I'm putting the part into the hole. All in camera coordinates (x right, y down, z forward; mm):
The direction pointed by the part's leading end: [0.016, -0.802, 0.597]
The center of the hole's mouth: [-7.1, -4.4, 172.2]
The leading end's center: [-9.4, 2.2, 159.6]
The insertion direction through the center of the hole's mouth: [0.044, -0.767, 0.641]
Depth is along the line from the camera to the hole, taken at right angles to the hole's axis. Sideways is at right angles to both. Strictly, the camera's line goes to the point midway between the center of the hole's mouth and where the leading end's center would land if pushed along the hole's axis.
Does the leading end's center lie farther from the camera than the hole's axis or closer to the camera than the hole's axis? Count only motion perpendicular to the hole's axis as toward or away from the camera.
Closer
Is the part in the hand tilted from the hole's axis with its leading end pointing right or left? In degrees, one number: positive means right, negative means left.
-2
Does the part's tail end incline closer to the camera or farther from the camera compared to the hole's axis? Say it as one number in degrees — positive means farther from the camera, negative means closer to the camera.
3
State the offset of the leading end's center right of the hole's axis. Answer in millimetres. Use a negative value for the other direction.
-2.3
